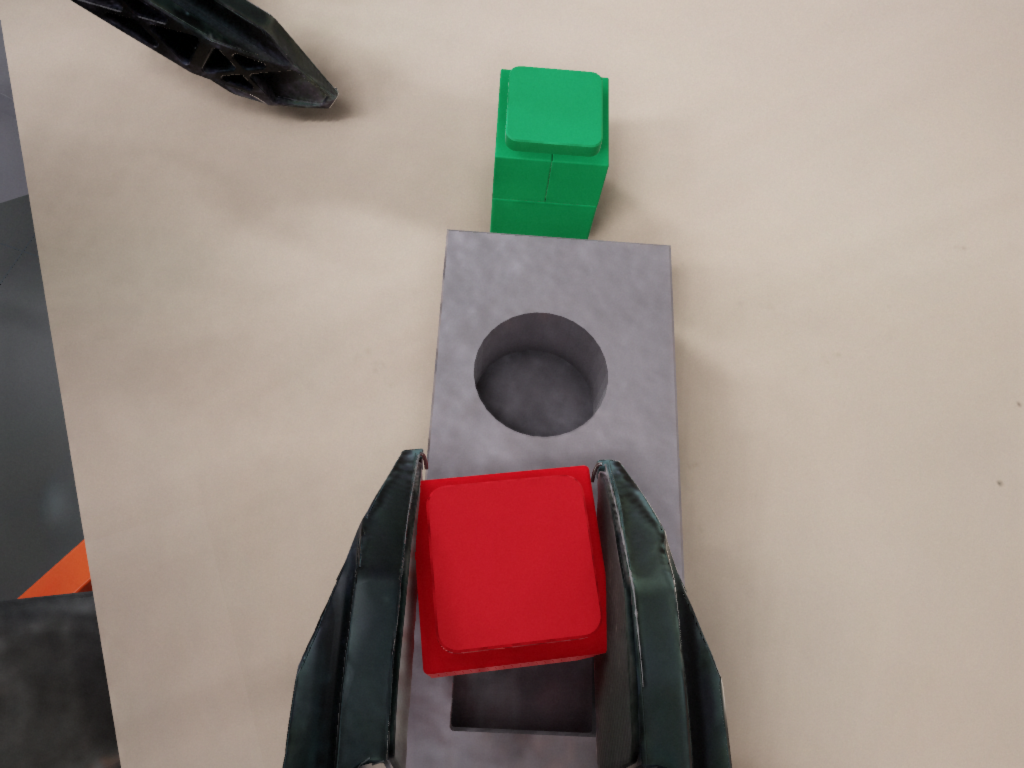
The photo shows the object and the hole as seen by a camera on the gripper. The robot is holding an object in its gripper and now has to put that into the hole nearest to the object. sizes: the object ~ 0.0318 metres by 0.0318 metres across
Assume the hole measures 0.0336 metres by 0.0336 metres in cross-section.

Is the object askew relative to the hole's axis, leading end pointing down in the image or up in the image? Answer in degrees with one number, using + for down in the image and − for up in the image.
0

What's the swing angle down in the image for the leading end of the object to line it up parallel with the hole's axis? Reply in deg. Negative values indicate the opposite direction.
0

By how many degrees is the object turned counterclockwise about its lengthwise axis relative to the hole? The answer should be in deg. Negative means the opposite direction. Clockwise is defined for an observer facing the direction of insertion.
9

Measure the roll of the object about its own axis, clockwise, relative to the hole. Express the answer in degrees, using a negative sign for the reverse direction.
-9

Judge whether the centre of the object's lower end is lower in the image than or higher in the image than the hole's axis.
Higher

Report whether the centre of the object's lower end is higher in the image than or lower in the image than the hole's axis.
Higher

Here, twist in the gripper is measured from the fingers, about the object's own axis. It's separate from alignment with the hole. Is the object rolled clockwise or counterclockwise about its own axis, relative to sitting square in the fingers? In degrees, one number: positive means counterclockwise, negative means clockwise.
9

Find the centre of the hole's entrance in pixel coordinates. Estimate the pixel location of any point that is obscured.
[532, 649]

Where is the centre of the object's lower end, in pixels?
[497, 590]

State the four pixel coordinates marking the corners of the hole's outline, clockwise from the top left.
[460, 566], [609, 574], [609, 737], [449, 730]

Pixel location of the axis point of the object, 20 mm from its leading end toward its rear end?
[503, 578]

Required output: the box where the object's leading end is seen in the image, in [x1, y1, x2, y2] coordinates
[418, 510, 581, 678]

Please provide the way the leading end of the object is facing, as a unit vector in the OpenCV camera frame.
[-0.07, 0.37, 0.93]

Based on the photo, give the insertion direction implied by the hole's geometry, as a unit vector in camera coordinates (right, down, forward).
[-0.06, 0.38, 0.92]

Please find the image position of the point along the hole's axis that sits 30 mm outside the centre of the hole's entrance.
[547, 639]

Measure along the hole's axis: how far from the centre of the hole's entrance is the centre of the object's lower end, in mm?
Unclear from nearly end-on: about 0 to 8 mm. A side view would settle it.

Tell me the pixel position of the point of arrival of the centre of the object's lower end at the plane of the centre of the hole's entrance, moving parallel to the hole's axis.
[496, 593]
